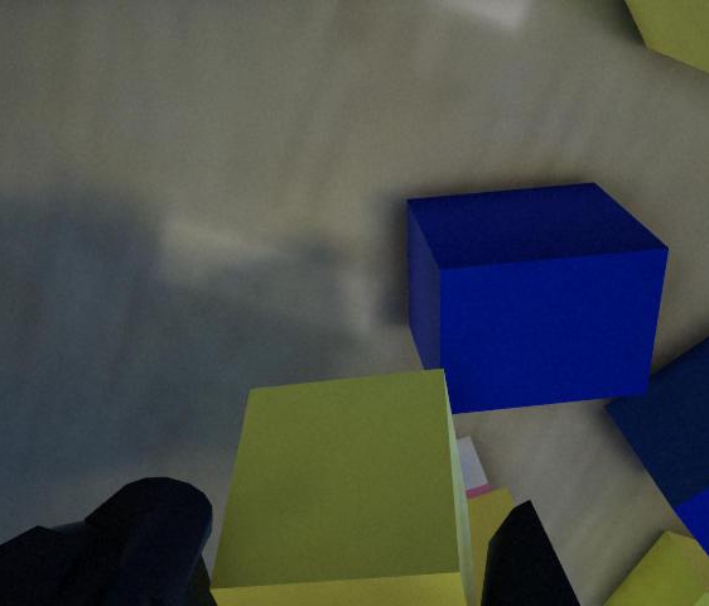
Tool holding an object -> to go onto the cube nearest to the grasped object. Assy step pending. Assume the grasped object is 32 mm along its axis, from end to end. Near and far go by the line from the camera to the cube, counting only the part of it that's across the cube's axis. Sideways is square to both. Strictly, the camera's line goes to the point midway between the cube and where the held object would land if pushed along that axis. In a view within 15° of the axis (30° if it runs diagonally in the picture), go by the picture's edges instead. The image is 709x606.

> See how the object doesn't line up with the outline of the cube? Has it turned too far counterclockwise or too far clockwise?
counterclockwise

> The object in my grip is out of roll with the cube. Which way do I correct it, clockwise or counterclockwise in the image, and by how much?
Clockwise, by 8.7°.

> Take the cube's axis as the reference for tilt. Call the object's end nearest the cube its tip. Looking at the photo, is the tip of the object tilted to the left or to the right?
To the right.

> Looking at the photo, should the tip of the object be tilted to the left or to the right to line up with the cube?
To the left.

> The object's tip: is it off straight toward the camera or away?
Toward, by 5.3°.

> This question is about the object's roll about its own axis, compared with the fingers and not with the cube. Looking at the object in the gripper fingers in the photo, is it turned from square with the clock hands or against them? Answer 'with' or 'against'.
against

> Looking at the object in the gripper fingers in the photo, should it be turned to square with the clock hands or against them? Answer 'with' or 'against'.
with

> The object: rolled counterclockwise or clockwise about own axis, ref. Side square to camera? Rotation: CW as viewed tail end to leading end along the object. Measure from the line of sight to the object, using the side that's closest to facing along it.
counterclockwise

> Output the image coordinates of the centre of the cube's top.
[549, 335]

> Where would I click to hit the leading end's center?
[364, 447]

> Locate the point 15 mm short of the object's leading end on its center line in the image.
[359, 532]

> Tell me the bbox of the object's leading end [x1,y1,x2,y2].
[250, 367, 466, 514]

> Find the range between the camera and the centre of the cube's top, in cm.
12.9 cm

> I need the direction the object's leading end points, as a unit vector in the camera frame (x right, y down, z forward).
[0.06, -0.61, 0.79]

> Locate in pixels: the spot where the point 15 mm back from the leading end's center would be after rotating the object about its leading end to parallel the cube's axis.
[377, 519]

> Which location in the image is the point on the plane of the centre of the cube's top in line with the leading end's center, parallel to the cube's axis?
[355, 401]
